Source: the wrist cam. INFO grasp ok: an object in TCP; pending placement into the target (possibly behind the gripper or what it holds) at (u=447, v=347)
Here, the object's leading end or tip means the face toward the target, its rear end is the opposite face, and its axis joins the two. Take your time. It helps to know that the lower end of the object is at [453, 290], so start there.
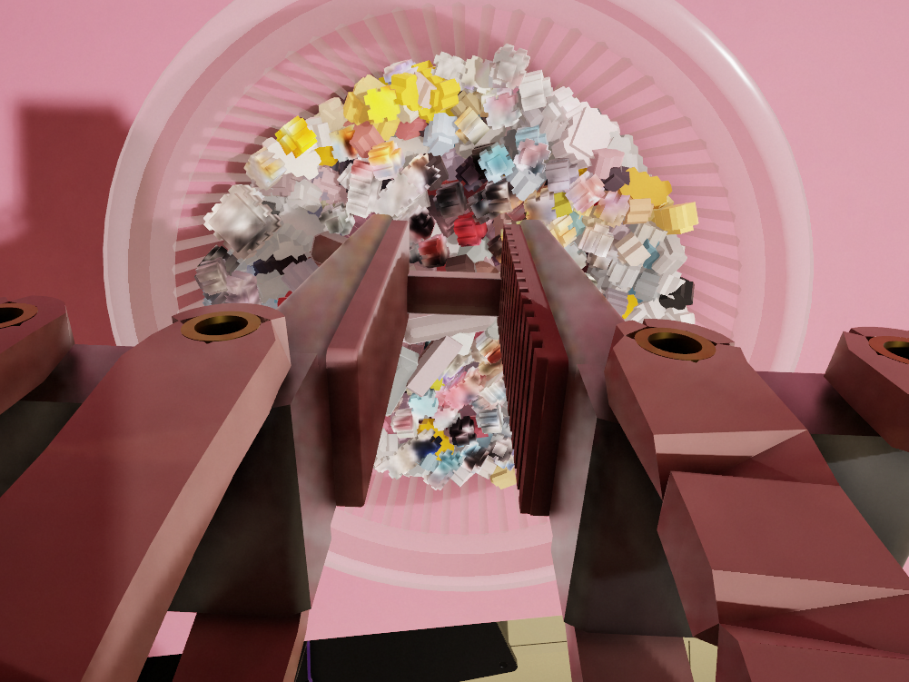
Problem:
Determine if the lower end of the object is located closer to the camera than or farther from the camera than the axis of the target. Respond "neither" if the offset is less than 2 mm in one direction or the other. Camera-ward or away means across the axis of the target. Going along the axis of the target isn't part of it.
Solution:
closer

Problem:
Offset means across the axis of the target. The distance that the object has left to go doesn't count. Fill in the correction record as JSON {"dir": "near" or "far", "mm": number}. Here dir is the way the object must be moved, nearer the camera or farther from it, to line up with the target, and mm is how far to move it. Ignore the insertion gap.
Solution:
{"dir": "far", "mm": 19.0}

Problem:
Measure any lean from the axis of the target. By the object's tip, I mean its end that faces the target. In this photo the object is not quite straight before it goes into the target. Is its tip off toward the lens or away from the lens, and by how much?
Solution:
Away from the lens, 7.9°

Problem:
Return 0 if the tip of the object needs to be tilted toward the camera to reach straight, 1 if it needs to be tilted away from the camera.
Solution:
0
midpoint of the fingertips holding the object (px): [454, 275]
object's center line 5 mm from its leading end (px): [453, 295]
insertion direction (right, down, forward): [0.05, -0.44, 0.90]
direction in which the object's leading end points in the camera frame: [0.03, -0.31, 0.95]
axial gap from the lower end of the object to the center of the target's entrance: 13.2 mm
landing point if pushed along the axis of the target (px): [455, 268]
